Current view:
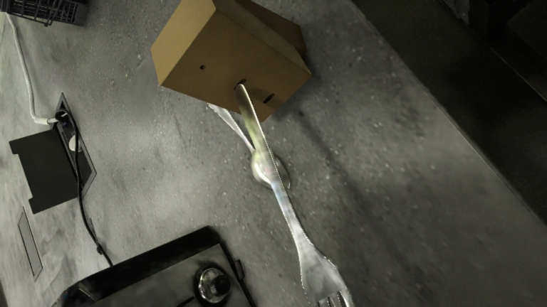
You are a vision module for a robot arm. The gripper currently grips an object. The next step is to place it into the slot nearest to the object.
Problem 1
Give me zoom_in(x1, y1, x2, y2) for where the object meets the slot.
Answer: zoom_in(170, 60, 270, 160)
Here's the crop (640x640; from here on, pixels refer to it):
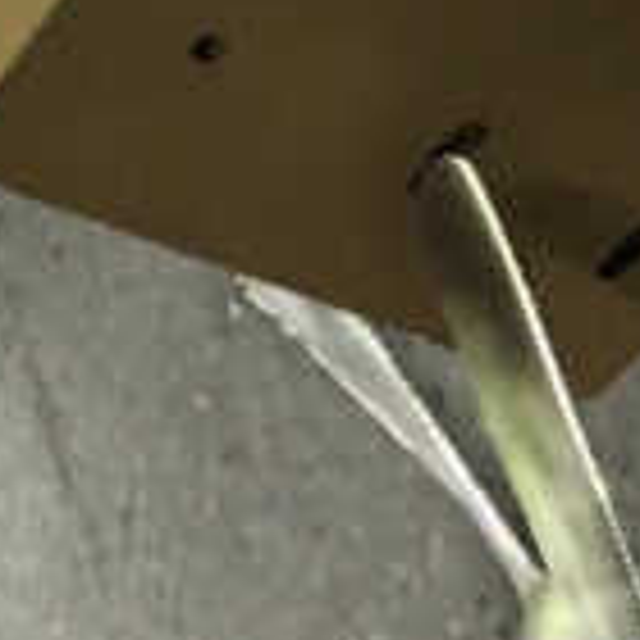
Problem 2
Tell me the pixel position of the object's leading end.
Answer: (431, 170)
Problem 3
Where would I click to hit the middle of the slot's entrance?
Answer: (446, 160)
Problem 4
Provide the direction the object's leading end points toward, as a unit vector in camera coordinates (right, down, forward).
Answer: [-0.33, -0.74, 0.58]
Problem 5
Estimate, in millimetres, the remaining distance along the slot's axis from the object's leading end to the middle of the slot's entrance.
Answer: 8.0 mm
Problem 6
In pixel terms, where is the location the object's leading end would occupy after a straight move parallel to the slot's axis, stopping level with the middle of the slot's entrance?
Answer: (410, 123)
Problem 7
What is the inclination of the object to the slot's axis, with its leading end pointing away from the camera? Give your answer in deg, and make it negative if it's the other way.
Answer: +7
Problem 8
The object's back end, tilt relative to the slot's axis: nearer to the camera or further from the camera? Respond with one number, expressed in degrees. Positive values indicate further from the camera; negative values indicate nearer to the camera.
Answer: -7
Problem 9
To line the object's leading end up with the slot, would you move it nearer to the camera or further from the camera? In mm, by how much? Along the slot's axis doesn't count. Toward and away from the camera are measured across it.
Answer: Further, 7.9 mm
